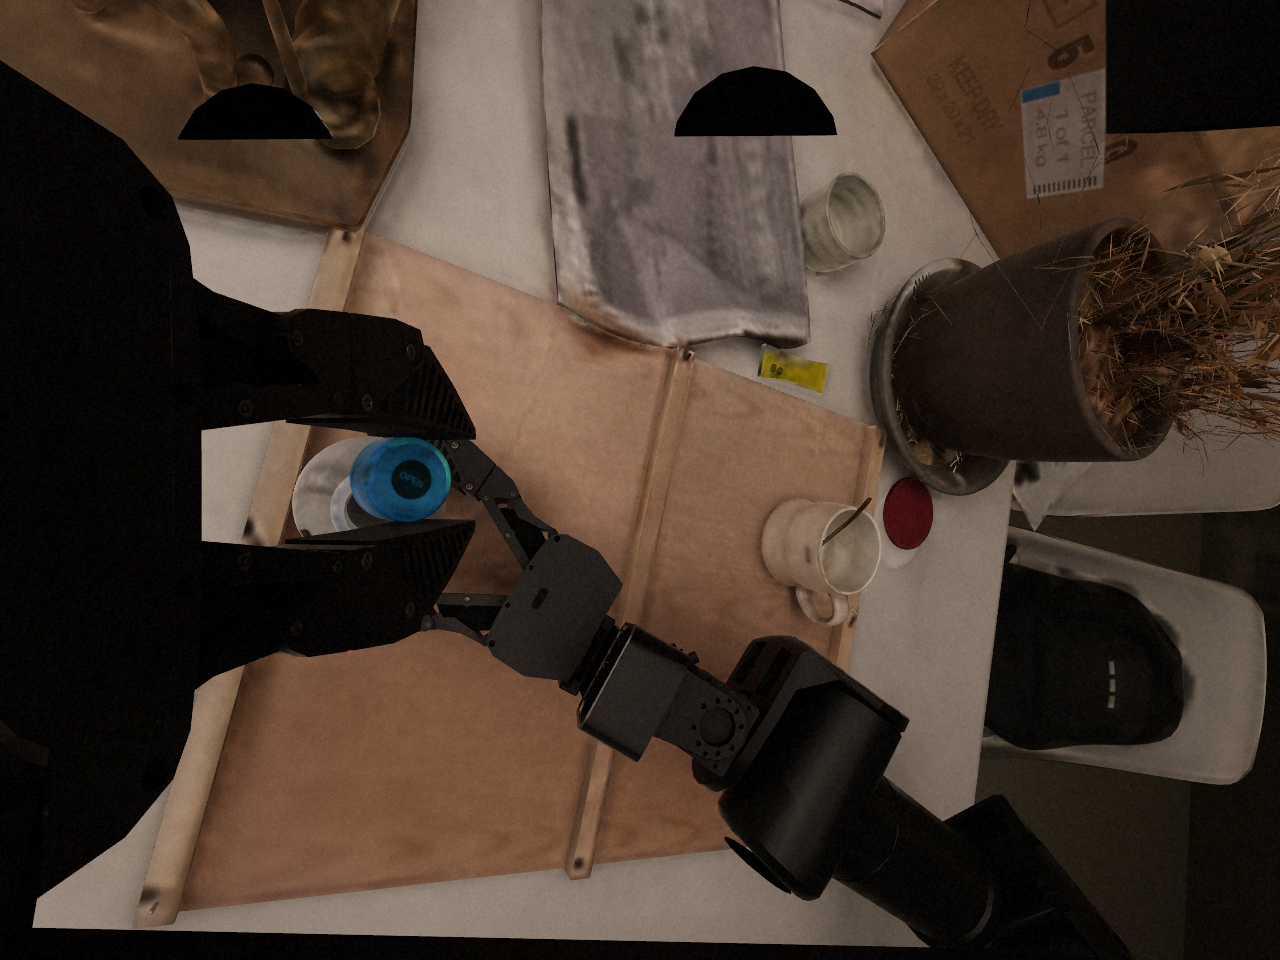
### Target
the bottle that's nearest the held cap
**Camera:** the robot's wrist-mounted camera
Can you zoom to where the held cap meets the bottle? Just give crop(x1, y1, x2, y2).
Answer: crop(260, 320, 510, 570)
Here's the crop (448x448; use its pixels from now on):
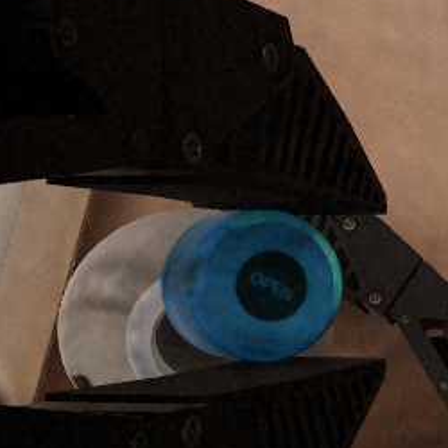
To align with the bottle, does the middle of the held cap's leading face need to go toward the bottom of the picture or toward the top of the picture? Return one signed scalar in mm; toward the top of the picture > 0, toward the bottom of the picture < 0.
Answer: -12.7
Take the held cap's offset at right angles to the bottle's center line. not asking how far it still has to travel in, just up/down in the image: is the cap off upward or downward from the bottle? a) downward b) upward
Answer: b
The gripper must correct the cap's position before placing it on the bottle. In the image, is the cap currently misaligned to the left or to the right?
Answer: To the right
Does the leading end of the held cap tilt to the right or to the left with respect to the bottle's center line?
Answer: Left
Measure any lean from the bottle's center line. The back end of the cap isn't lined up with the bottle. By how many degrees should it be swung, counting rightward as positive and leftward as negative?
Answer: -16°
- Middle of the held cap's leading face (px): (240, 284)
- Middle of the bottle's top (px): (210, 342)
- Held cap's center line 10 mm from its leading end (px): (258, 285)
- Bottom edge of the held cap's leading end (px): (240, 358)
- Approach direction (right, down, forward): [-0.47, -0.02, 0.88]
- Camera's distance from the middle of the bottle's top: 23.7 cm
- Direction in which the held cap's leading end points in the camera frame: [-0.69, -0.02, 0.72]
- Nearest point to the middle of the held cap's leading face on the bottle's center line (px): (213, 346)
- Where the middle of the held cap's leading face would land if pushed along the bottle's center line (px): (236, 283)
